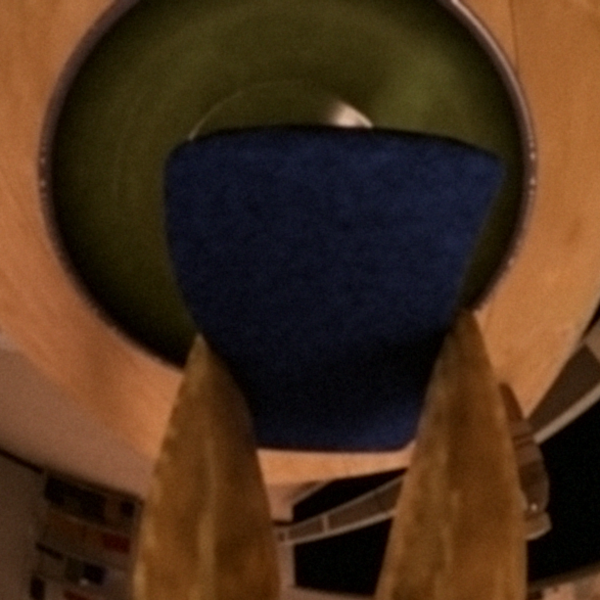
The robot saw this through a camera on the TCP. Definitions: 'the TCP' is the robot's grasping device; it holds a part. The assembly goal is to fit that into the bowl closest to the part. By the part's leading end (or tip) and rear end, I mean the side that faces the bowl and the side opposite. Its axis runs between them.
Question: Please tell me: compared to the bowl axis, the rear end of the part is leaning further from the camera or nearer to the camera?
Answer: Nearer
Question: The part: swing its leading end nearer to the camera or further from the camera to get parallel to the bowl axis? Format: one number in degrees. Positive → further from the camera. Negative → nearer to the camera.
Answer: -4
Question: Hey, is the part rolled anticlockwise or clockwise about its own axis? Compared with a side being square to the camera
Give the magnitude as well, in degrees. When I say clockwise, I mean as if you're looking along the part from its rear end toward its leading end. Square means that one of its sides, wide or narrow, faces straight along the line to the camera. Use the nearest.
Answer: 1° anticlockwise
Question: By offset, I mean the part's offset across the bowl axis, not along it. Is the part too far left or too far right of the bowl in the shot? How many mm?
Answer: Right, 14.8 mm
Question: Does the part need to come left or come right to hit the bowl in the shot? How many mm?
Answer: Left, 14.8 mm
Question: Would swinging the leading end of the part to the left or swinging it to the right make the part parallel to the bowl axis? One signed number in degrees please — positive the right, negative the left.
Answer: -5
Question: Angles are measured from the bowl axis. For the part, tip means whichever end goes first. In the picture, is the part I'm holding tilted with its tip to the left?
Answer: No
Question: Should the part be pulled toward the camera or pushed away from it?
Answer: pulled
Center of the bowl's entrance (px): (282, 236)
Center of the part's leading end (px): (331, 314)
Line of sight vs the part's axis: 39°
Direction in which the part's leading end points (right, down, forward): [0.04, -0.63, 0.77]
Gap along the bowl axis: 25.8 mm
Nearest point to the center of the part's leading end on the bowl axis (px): (280, 279)
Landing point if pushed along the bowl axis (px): (325, 268)
